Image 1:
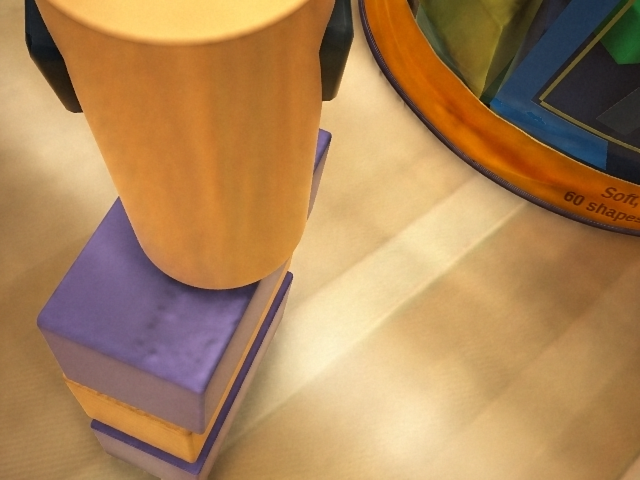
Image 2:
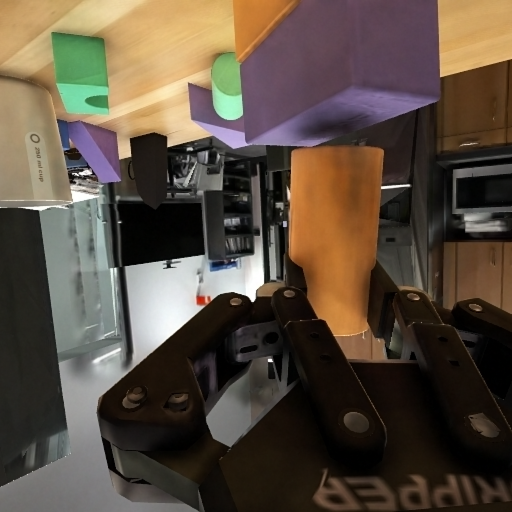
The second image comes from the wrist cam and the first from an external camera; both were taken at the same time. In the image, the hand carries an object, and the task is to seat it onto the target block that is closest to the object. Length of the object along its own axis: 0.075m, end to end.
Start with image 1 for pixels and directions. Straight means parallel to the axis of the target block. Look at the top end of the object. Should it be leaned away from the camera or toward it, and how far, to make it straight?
Away from the camera, 5.0 degrees

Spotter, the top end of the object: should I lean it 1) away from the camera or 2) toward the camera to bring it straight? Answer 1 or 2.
1

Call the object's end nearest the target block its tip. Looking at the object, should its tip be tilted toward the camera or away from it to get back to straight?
toward

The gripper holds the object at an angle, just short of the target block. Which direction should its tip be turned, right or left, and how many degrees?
Left, 4.1 degrees

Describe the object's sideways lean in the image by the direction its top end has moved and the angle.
Left, 4.1°

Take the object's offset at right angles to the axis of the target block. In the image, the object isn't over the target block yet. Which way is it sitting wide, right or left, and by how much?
Right, 5 mm

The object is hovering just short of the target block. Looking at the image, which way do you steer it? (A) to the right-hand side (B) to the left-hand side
B

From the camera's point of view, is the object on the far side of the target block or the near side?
The near side
